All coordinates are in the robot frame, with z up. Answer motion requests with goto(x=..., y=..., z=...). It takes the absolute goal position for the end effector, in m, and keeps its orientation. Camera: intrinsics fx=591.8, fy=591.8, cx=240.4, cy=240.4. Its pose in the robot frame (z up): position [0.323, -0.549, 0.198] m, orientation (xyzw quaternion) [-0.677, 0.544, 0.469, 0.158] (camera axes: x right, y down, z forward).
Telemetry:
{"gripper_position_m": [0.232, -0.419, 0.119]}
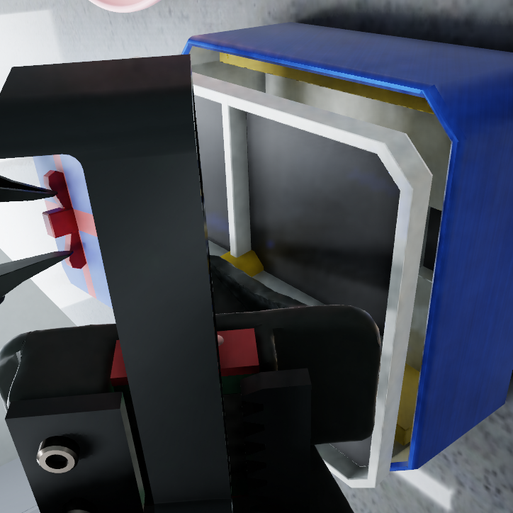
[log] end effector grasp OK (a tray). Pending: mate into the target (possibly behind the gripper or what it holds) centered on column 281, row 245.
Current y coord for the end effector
-0.419 m
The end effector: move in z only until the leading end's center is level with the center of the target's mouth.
goto(x=0.232, y=-0.419, z=0.107)
